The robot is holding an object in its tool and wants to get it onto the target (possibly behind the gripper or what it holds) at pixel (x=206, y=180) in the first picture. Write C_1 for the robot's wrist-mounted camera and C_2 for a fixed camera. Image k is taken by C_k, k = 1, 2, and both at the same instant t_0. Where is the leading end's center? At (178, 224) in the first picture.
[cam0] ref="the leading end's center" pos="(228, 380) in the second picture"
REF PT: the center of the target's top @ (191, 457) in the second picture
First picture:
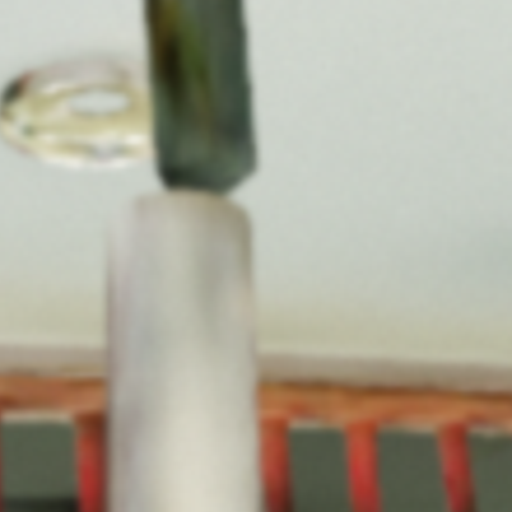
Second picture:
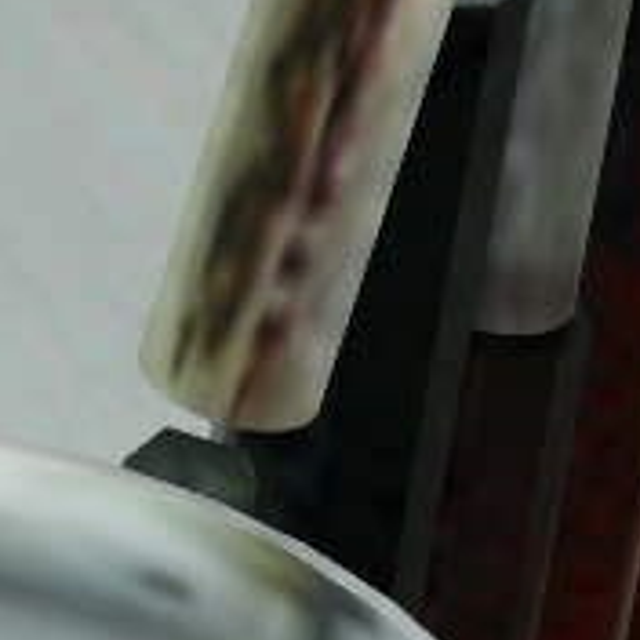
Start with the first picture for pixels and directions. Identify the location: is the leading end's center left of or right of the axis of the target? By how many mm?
2.6 mm left
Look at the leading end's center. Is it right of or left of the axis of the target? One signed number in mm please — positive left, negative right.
2.6
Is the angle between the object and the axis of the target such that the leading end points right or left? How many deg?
0 degrees
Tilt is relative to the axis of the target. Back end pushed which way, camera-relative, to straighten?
Away from the camera.
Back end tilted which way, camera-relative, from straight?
Toward the camera.
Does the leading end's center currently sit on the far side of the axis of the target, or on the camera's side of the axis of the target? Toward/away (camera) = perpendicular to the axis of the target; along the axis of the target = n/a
camera's side
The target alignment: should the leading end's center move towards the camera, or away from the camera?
away
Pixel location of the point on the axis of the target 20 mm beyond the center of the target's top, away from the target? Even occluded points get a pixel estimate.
(214, 401)
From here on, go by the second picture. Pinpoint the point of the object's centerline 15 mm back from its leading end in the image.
(292, 183)
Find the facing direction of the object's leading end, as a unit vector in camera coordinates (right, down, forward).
[-0.25, 0.83, 0.50]
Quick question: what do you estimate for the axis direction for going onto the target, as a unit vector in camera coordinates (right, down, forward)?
[-0.12, 0.85, 0.51]
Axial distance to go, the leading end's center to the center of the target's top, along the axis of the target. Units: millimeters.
4.7 mm
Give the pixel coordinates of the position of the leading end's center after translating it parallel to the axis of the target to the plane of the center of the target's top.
(218, 442)
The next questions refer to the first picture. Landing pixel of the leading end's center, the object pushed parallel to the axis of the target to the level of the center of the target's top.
(176, 174)
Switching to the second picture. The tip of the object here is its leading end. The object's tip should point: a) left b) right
b
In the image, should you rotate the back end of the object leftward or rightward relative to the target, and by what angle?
Leftward, 8°
